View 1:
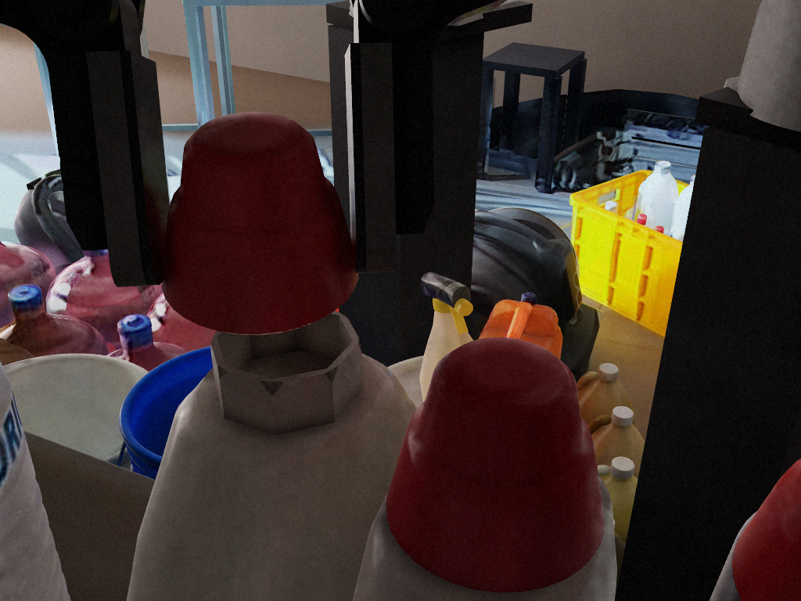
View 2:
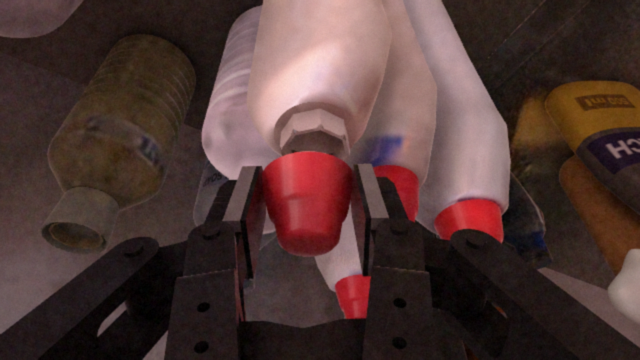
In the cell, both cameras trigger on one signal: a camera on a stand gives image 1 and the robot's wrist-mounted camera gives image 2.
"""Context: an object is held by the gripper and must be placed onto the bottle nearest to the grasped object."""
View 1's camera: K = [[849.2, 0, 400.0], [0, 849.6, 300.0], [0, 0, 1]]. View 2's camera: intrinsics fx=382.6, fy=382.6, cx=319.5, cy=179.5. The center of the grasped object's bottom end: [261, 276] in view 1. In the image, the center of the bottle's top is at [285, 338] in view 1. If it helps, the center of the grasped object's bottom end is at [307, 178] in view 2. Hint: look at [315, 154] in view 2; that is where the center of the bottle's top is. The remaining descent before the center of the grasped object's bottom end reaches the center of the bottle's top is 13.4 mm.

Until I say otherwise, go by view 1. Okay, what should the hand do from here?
Tilt the object's rear end 7° away from the viewer, pivoting on its leading end. Move the object 3.3 mm to the right. Then slide it straight on.
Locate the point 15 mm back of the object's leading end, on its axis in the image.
[255, 205]
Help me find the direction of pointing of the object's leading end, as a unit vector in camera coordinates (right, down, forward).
[-0.03, 0.80, 0.61]
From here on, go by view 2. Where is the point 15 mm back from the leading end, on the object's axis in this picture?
[308, 212]
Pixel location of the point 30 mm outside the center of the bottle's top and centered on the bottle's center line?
[317, 213]
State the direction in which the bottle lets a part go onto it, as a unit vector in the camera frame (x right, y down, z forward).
[-0.02, -0.75, 0.67]
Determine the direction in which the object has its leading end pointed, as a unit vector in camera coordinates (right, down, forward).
[-0.03, -0.82, 0.57]
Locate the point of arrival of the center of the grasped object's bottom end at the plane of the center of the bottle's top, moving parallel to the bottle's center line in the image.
[307, 154]
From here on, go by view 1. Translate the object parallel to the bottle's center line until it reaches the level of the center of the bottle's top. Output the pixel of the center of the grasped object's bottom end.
[267, 339]
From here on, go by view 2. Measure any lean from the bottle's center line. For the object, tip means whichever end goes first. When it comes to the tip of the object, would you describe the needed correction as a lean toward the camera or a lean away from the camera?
Away
